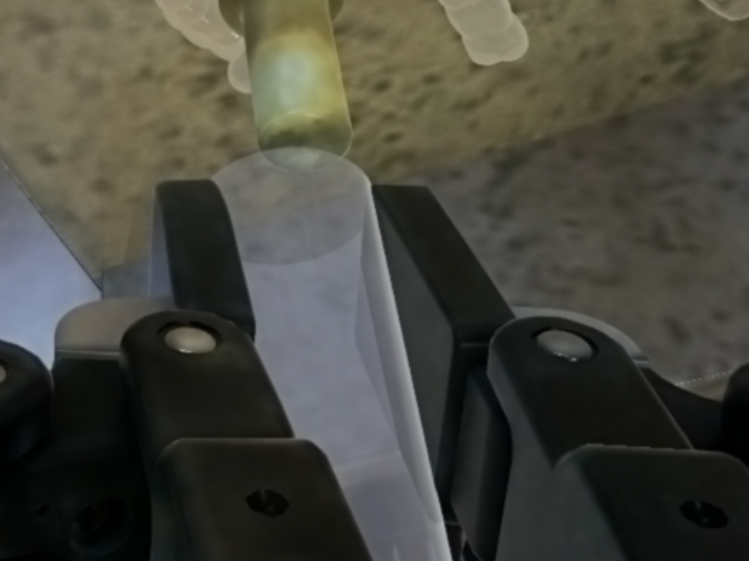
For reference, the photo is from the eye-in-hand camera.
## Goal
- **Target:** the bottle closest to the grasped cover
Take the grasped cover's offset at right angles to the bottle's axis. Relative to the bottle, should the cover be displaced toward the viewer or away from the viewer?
Away from the viewer
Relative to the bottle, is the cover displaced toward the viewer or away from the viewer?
Toward the viewer
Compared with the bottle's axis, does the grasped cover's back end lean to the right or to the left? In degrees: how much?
Right, 1 degree
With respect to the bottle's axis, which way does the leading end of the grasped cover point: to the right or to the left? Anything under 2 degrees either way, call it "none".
none
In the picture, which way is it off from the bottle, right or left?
left
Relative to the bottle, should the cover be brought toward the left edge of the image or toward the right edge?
It should be brought toward the right edge.
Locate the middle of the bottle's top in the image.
(305, 145)
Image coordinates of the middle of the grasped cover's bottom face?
(283, 208)
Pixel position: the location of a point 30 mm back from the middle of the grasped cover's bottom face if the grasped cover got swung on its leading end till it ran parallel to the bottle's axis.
(312, 428)
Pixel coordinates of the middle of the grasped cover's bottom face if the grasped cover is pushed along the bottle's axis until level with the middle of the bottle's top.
(272, 120)
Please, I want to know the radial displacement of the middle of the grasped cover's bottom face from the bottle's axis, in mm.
6.7 mm
